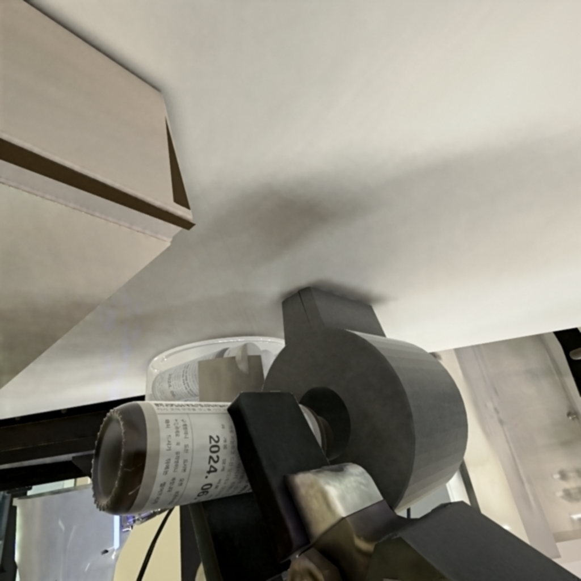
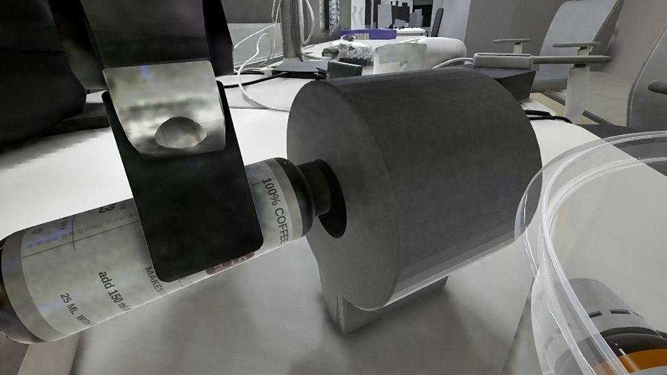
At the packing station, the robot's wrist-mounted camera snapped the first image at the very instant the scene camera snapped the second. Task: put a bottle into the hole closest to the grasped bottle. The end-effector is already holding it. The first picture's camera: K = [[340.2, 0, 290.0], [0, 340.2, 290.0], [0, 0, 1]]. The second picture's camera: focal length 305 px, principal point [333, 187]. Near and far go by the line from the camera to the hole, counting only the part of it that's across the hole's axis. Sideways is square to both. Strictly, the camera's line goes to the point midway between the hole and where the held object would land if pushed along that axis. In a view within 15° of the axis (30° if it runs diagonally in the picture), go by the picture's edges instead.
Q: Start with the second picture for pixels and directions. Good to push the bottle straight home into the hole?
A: No. Tilt the bottle's tail end 5 degrees toward the top of the picture, pivoting on its leading end. Move the bottle 4.2 mm toward the bottom of the picture and 3.6 mm to the far side. Then push it straight in.

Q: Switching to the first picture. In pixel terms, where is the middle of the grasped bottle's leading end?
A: [316, 439]

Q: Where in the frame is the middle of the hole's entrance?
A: [321, 422]

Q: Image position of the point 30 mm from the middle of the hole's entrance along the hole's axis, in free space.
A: [261, 430]

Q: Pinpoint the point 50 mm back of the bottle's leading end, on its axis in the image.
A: [188, 450]

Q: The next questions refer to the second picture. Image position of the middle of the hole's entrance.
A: [326, 199]

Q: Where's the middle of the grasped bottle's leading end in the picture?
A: [317, 187]

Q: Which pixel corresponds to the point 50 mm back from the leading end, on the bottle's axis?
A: [127, 254]

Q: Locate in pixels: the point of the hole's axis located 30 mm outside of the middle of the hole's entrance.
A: [228, 226]

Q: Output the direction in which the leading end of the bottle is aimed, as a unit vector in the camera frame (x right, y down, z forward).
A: [0.85, -0.31, 0.42]

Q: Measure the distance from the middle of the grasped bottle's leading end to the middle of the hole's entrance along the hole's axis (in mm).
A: 3.3 mm

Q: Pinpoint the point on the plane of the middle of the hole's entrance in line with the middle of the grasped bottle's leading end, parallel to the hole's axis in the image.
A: [327, 184]

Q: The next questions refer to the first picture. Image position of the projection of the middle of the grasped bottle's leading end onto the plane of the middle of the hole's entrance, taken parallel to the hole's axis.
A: [322, 438]
